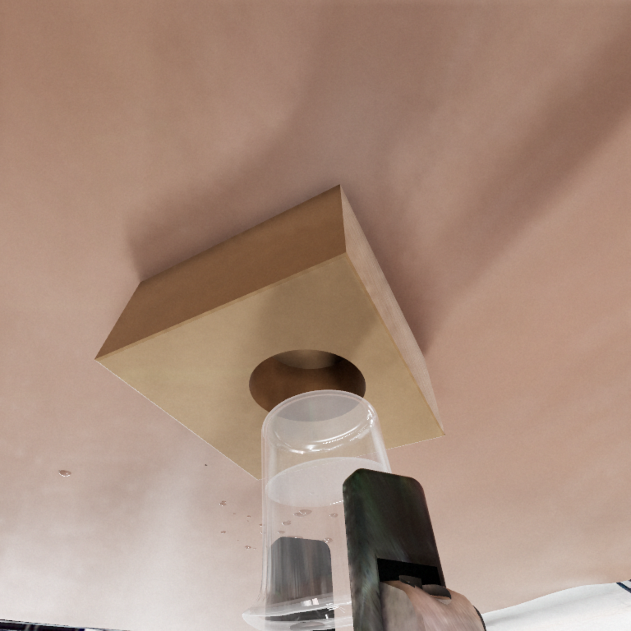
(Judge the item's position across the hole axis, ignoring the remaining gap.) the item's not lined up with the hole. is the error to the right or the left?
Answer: to the right
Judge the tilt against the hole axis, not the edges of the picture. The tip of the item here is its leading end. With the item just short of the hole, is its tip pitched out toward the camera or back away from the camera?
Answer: Out toward the camera
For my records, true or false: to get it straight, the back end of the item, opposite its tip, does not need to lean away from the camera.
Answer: True
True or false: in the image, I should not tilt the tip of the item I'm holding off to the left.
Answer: True
